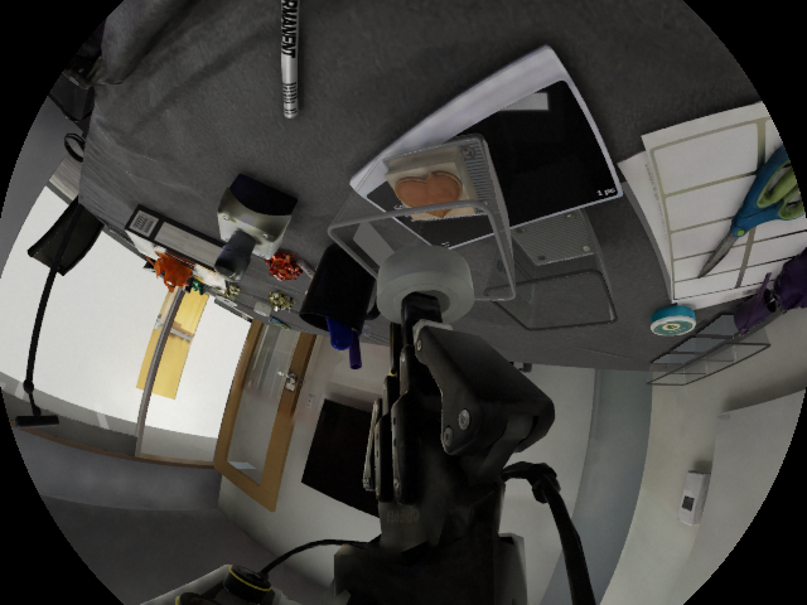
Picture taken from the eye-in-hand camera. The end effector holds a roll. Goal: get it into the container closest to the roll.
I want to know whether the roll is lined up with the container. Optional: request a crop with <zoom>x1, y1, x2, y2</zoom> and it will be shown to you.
<zoom>250, 40, 580, 370</zoom>
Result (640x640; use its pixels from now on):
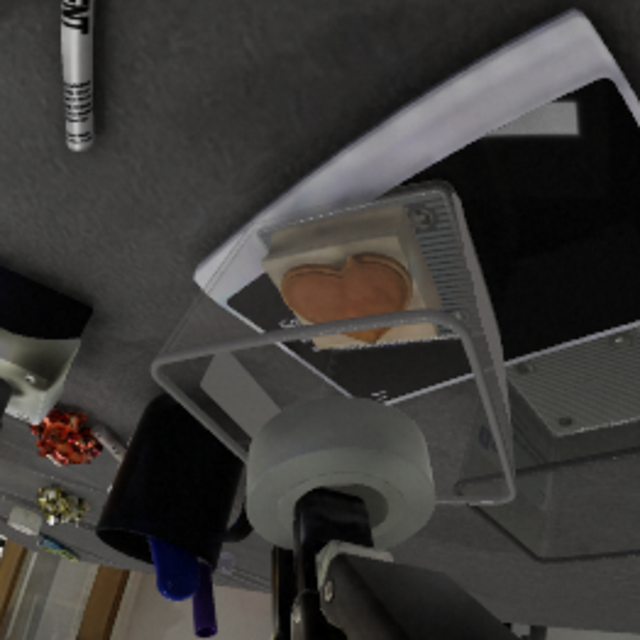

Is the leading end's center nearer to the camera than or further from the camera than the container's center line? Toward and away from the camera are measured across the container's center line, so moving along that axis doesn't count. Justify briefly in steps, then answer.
Leading end at [337, 459], container at [345, 438]
Gap along the axis ≈ 11.8 mm
Pushed straight in, it lands at [345, 426]
Its miss has a component of 10.9 px nearer to the camera
Scale that way ≈ 1.55 px/mm
Offset = 10.9 / 1.55 = 7.0 mm
Final answer: nearer

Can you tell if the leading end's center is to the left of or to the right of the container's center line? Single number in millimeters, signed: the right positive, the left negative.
-1.0

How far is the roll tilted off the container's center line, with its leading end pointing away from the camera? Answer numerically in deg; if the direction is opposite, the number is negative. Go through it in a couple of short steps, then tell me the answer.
Leading end at [337, 459]
10 mm back along its center line: [339, 486]
If it were straight, that would be at [331, 489]
The difference has a component of 3.2 px nearer to the camera
At about 1.37 px/mm, that's 3.2 / 1.37 = 2.3 mm
Its rear end leans asin(2.3 / 10) = 13° that way, so its leading end points further from the camera
Final answer: +13

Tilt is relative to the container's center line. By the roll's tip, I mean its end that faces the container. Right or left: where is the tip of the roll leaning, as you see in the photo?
left

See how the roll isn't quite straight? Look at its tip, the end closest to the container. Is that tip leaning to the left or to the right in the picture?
Left
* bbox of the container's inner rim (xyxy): [145, 320, 513, 503]
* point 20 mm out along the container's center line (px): [333, 493]
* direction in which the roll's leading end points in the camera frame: [-0.01, -0.83, 0.56]
